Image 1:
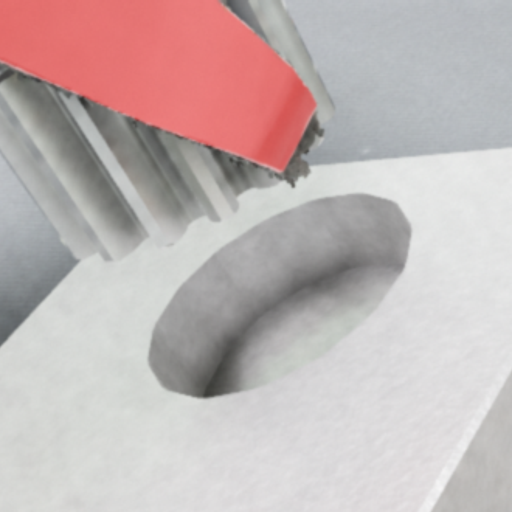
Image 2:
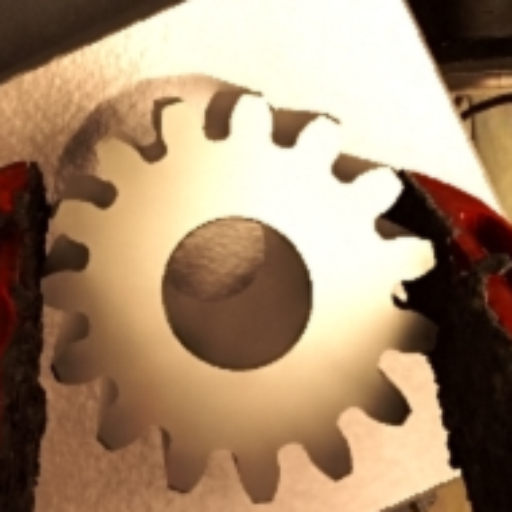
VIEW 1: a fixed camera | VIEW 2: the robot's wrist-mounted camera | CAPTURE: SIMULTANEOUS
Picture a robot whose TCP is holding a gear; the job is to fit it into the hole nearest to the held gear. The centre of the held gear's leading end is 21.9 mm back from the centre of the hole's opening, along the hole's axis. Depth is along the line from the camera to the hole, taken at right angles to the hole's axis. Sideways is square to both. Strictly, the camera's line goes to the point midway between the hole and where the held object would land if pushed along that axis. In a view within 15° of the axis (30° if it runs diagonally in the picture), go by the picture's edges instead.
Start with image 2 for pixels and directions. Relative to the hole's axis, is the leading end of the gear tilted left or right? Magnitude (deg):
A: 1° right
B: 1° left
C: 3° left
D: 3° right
D
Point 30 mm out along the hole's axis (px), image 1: (167, 124)
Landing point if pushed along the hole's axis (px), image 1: (276, 288)
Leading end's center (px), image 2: (208, 244)
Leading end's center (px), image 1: (199, 172)

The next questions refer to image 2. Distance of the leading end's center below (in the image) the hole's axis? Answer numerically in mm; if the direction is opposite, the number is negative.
0.0
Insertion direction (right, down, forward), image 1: [0.43, 0.69, 0.59]
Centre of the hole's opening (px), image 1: (276, 288)

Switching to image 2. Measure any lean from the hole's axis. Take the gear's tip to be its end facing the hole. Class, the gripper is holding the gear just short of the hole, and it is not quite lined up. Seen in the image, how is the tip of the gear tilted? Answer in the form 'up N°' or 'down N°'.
down 4°
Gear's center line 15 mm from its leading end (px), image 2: (223, 269)
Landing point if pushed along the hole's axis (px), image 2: (187, 209)
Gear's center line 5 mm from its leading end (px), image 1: (181, 142)
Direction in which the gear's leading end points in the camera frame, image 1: [0.40, 0.75, 0.53]
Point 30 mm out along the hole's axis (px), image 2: (217, 261)
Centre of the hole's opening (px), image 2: (185, 209)
